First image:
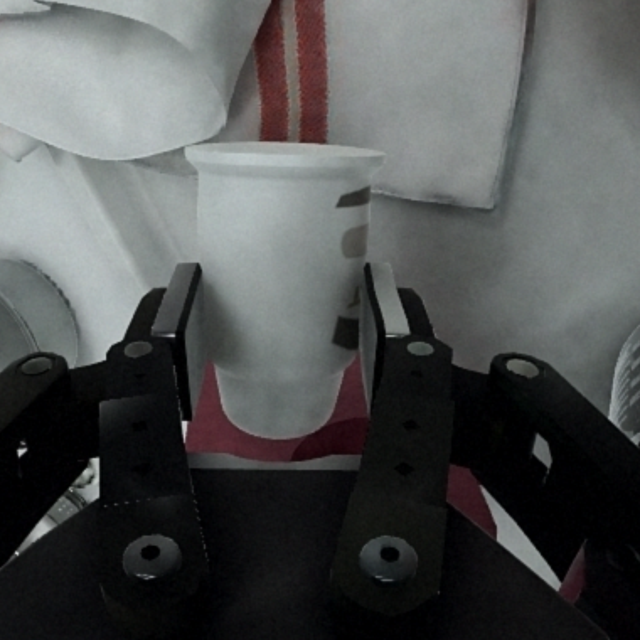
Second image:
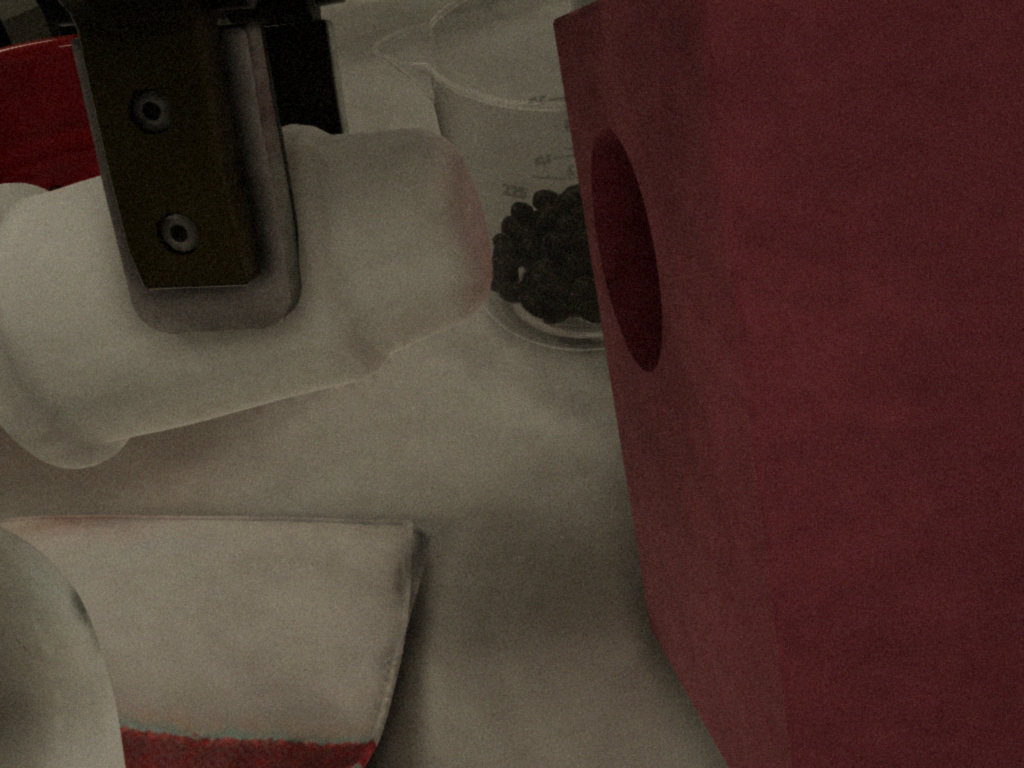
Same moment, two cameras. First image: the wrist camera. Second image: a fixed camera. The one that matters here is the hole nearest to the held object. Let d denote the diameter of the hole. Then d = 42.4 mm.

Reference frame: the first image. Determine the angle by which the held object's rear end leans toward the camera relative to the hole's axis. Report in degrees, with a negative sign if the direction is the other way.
-5

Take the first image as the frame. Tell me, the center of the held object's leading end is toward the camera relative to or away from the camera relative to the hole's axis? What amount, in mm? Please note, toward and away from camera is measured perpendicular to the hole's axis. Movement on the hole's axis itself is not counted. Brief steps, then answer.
The first image: leading end at (277, 421), hole at (358, 456)
The second image: leading end at (475, 216), hole at (623, 251)
Let g be the gap along the axis, d the offset away from the first image's camera, and s the offset to the right in the first image
s ≈ -20.4 mm
In the first image it looks 12.5 mm out along the axis: 0.81 g + 0.59 d + 0.04 s = 12.5
In the second image it looks -9.5 mm across the axis (down is positive): 0.99 d - 0.15 s = -9.5
Solving: g = 25.7 mm, d = -12.7 mm
Answer: 12.7 mm toward

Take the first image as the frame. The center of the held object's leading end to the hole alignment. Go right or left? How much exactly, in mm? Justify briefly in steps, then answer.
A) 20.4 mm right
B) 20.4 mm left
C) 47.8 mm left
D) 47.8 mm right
Leading end at (277, 421), hole at (358, 456)
Gap along the axis ≈ 25.8 mm
Pushed straight in, it lands at (295, 495)
Its miss has a component of 69.1 px left
Scale that way ≈ 3.39 px/mm
Offset = 69.1 / 3.39 = 20.4 mm
Answer: A
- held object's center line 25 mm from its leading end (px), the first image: (280, 332)
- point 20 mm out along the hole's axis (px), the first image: (348, 400)
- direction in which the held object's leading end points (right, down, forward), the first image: [-0.01, 0.88, 0.48]
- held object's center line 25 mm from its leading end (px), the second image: (318, 257)
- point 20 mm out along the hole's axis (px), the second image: (510, 274)
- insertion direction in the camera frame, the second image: [0.97, -0.21, 0.09]
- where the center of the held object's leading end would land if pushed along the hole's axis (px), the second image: (643, 182)

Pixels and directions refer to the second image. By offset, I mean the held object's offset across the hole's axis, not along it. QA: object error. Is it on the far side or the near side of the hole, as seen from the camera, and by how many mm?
Near side, 21.7 mm

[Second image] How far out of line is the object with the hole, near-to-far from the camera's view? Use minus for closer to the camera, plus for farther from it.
-21.7 mm
